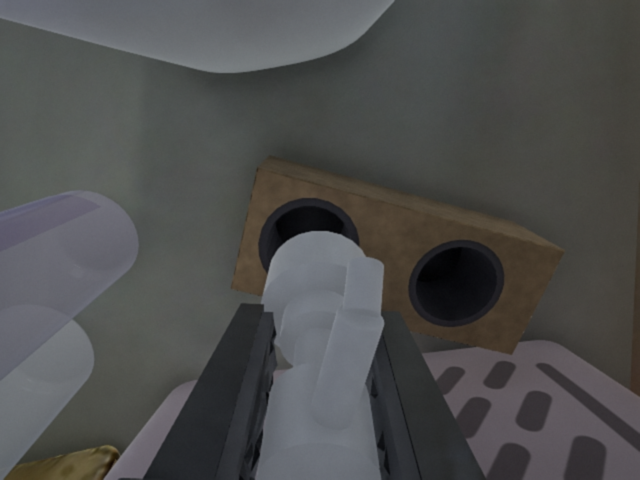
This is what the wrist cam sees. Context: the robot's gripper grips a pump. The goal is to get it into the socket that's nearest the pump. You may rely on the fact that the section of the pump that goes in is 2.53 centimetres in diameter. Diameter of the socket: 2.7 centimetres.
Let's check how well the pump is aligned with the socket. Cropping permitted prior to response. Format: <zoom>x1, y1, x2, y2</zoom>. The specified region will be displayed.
<zoom>110, 100, 490, 480</zoom>
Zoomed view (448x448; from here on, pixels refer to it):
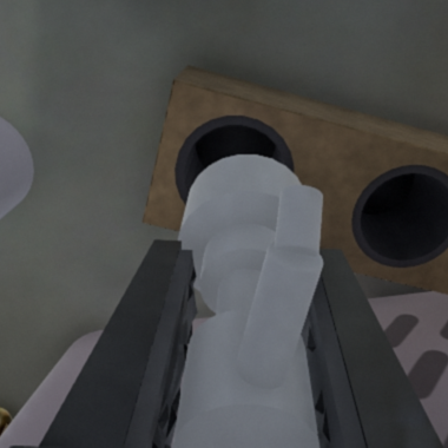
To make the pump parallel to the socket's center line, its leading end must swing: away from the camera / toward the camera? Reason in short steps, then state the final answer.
Leading end at [247, 208]
30 mm back along its center line: [249, 307]
If it were straight, that would be at [250, 293]
The difference has a component of 14.2 px away from the camera
At about 5.84 px/mm, that's 14.2 / 5.84 = 2.4 mm
Its back end leans asin(2.4 / 30) = 5° that way, so its leading end points toward the camera
So: Away
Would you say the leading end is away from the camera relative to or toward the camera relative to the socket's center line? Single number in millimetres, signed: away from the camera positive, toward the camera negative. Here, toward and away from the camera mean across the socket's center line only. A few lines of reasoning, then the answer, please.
Leading end at [247, 208], socket at [234, 174]
Gap along the axis ≈ 26.1 mm
Pushed straight in, it lands at [245, 167]
Its miss has a component of 7.4 px toward the camera
Scale that way ≈ 3.57 px/mm
Offset = 7.4 / 3.57 = 2.1 mm
So: -2.1
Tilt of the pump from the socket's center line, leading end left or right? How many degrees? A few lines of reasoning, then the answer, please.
Leading end at [247, 208]
30 mm back along its center line: [249, 307]
If it were straight, that would be at [250, 293]
The difference has a component of 1.4 px left
At about 6.87 px/mm, that's 1.4 / 6.87 = 0.2 mm
Its back end leans asin(0.2 / 30) = 0° that way
So: 0 degrees
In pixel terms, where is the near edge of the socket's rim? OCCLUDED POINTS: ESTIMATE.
[234, 124]
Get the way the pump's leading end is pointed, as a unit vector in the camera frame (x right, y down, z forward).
[-0.01, -0.40, 0.92]
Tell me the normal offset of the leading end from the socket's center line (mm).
3.5 mm
